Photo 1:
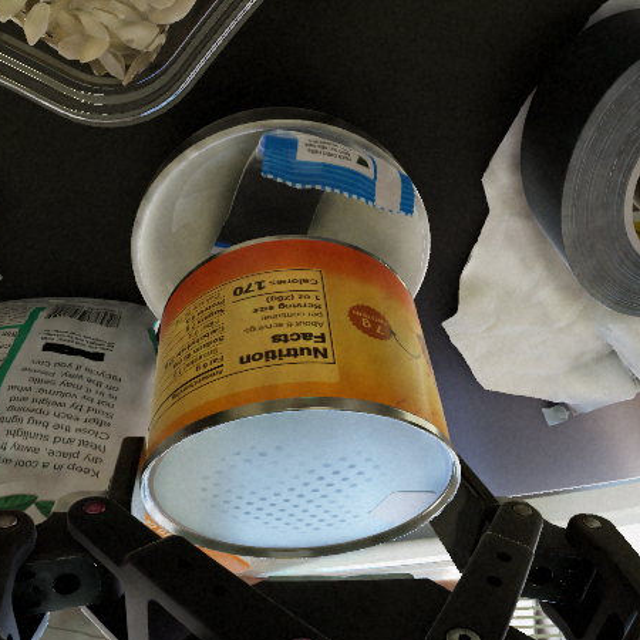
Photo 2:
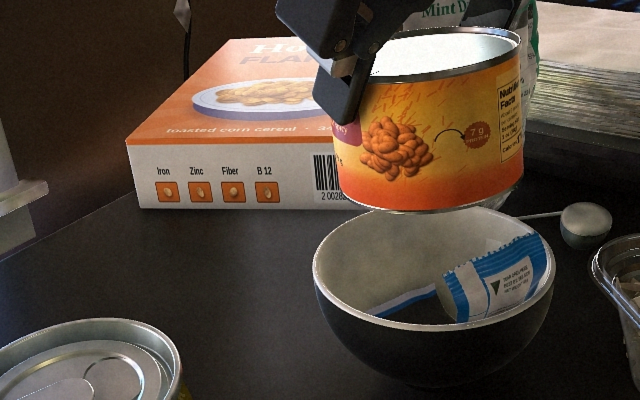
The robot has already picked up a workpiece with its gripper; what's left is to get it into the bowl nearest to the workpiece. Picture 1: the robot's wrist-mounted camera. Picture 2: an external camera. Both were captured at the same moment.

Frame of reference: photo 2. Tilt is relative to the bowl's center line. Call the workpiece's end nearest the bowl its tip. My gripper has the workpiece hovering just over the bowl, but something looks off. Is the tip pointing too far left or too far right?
Too far right.
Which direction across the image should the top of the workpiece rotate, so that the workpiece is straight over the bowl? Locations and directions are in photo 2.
Right
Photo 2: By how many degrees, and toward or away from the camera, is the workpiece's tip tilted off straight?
3 degrees, toward the camera.
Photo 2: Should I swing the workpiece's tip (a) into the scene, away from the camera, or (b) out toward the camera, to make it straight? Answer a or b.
a
